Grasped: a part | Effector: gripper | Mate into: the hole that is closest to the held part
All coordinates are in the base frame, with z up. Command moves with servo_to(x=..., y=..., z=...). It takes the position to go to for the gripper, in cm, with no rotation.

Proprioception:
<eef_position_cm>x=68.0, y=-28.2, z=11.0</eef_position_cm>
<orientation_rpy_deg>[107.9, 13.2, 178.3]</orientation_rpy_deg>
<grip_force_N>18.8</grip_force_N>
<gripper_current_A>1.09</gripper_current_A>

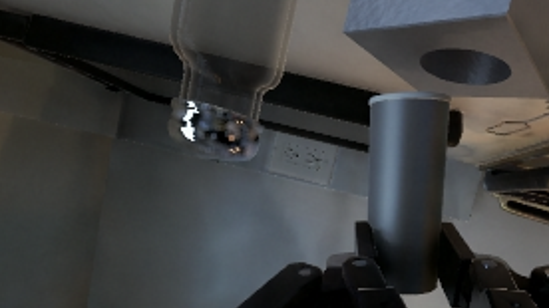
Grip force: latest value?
18.8 N
